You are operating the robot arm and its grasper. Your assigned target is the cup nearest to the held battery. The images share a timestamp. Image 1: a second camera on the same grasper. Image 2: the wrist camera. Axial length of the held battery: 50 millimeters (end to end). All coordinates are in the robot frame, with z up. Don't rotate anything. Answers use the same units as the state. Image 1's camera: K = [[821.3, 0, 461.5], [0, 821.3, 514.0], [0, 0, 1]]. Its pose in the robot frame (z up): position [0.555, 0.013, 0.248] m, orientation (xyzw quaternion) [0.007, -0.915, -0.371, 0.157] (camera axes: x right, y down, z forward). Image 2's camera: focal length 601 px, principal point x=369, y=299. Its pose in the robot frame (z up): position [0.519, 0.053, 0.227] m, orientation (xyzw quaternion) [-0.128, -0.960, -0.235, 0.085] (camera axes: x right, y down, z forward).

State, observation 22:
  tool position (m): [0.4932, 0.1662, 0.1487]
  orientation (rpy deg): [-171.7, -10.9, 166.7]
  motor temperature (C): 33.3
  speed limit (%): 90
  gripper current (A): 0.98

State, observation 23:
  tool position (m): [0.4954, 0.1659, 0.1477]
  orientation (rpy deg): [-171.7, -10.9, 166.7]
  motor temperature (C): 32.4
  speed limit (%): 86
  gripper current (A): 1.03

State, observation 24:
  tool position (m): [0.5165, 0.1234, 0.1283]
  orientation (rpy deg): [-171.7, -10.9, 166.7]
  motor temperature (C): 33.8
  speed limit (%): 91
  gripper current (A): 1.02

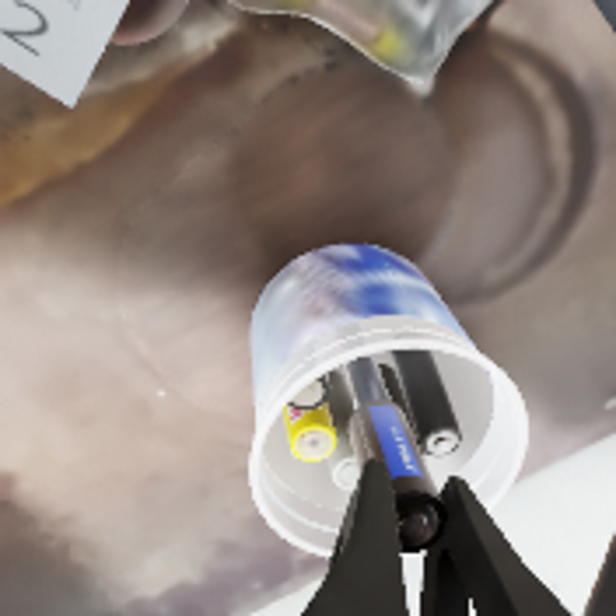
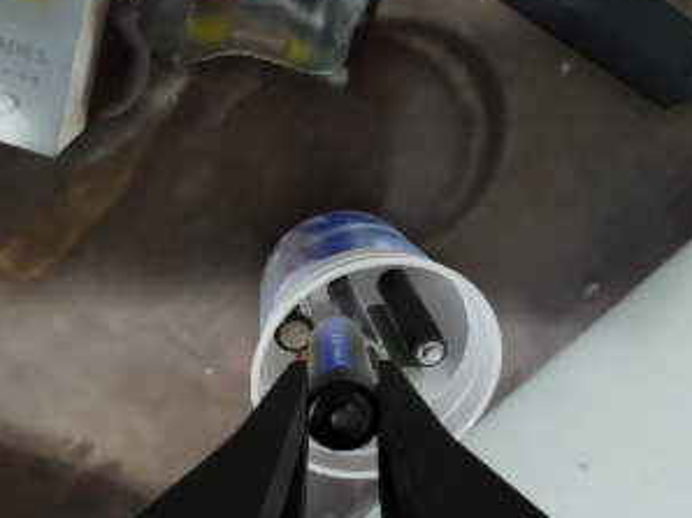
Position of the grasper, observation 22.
[0.4932, 0.1662, 0.1487]
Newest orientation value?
[-171.7, -10.9, 166.7]
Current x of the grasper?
0.5165 m
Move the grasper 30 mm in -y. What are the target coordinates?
[0.5165, 0.0934, 0.1283]
